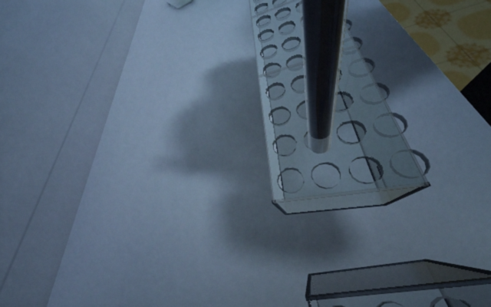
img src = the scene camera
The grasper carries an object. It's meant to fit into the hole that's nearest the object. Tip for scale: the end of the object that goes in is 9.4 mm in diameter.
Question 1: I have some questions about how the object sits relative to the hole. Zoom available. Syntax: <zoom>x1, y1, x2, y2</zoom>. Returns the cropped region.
<zoom>270, 70, 390, 190</zoom>
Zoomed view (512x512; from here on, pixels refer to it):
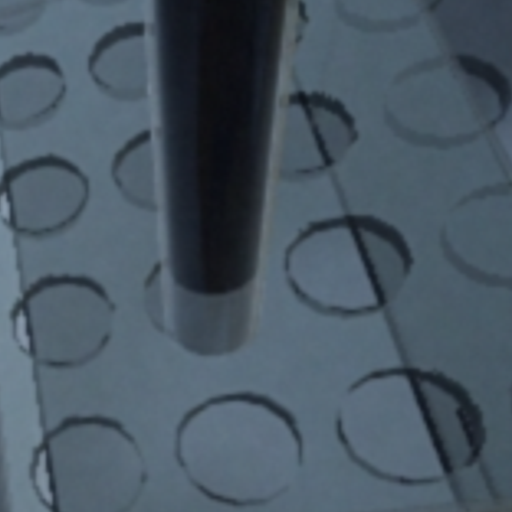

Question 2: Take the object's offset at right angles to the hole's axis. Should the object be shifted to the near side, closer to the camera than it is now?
No

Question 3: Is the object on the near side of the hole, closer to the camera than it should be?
Yes

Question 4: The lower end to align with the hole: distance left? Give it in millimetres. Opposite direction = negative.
1.6

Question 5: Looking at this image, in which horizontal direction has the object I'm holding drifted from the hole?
To the right.

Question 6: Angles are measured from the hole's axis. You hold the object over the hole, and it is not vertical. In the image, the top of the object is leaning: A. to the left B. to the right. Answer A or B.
A

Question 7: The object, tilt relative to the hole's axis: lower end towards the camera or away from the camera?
towards

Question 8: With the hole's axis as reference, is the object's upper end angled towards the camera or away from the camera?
away

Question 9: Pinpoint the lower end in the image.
(211, 323)

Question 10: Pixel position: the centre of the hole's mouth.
(198, 291)

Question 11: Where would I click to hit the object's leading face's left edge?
(164, 322)

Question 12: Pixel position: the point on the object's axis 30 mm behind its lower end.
(215, 120)

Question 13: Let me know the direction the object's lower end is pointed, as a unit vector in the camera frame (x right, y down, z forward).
[0.32, 0.50, 0.81]

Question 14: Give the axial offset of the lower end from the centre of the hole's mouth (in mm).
1.9 mm

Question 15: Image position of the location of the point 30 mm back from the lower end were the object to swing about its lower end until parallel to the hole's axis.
(226, 154)

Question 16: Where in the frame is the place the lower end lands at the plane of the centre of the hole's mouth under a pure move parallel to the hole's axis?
(210, 330)
